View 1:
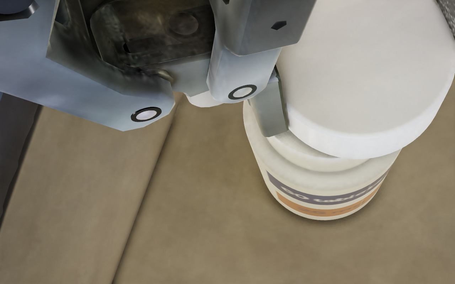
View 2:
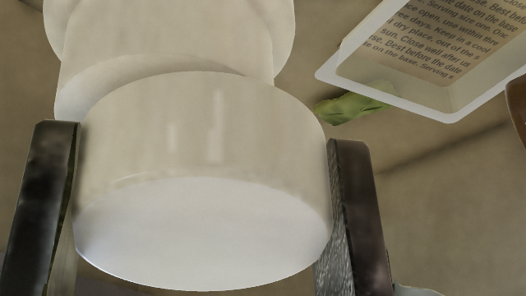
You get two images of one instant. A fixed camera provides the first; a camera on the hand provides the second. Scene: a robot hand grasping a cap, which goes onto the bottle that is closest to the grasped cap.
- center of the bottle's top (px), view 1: (327, 85)
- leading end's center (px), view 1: (354, 76)
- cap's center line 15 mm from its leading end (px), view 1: (357, 53)
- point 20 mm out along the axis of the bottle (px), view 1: (329, 57)
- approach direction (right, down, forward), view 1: [0.13, 0.25, 0.96]
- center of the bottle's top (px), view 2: (168, 126)
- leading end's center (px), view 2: (204, 151)
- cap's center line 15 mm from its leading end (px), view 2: (203, 224)
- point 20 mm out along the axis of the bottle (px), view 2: (163, 224)
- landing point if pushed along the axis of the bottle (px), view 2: (205, 132)
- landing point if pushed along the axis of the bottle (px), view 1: (353, 81)

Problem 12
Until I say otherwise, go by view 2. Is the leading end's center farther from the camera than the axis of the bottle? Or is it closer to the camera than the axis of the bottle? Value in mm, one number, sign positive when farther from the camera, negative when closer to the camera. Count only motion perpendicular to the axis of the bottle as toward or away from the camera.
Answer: 2

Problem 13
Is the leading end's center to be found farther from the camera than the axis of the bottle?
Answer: yes

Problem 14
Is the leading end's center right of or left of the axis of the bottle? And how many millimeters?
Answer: right, 7 mm

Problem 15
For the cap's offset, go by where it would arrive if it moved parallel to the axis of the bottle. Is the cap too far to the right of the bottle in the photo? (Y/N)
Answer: Y

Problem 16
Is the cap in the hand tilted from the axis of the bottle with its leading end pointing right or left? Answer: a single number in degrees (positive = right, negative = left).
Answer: 0

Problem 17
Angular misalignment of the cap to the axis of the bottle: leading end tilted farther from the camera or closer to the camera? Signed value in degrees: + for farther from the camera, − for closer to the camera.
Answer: 2

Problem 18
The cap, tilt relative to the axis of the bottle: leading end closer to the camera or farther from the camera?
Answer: farther

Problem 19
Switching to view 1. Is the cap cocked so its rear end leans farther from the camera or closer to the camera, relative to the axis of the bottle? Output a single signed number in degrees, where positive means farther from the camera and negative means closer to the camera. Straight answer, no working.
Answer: 1

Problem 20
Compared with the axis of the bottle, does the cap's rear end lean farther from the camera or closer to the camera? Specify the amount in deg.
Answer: farther, 1°
